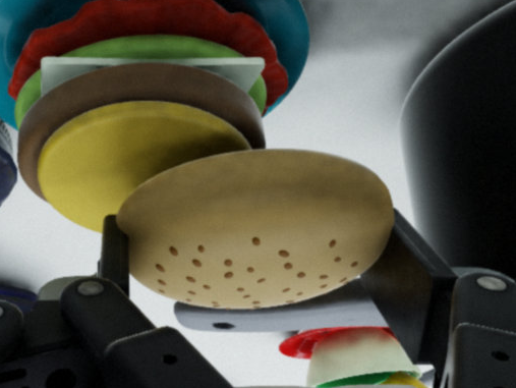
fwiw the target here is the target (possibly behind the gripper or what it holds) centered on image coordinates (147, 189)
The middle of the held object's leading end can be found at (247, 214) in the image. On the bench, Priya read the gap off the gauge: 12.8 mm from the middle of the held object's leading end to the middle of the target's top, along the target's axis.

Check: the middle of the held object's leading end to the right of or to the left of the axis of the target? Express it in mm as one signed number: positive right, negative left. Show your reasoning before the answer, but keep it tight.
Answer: Leading end at (247, 214), target at (147, 189)
Gap along the axis ≈ 12.8 mm
Pushed straight on, it lands at (241, 170)
Its miss has a component of 95.5 px right
Scale that way ≈ 3.76 px/mm
Offset = 95.5 / 3.76 = 25.4 mm
Answer: 25.4
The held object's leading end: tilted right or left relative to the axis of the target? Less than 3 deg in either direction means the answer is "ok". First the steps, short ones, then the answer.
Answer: Leading end at (247, 214)
20 mm back along its center line: (256, 289)
If it were straight, that would be at (257, 289)
The difference has a component of 1.2 px left
At about 4.23 px/mm, that's 1.2 / 4.23 = 0.3 mm
Its back end leans asin(0.3 / 20) = 1° that way, so its leading end points right
Answer: ok
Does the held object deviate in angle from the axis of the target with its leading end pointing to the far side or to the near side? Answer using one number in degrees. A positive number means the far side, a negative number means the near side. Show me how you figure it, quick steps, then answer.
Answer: If it were straight, the held object would be seen about 65° from end-on
It's seen about 65° from end-on
Its back end leans 65 - 65 = 0°
Answer: 0
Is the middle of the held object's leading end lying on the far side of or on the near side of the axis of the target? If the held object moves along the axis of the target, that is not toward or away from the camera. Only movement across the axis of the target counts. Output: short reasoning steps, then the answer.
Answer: Leading end at (247, 214), target at (147, 189)
Gap along the axis ≈ 12.8 mm
Pushed straight on, it lands at (241, 170)
Its miss has a component of 9.5 px to the near side
Scale that way ≈ 1.77 px/mm
Offset = 9.5 / 1.77 = 5.4 mm
Answer: near side
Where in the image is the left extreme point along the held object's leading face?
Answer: (117, 224)
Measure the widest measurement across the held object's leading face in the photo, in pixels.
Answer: 272
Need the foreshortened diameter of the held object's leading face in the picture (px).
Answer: 115
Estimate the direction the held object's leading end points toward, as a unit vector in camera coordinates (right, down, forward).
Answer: [-0.02, -0.90, 0.44]
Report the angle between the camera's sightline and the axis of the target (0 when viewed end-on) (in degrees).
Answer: 62
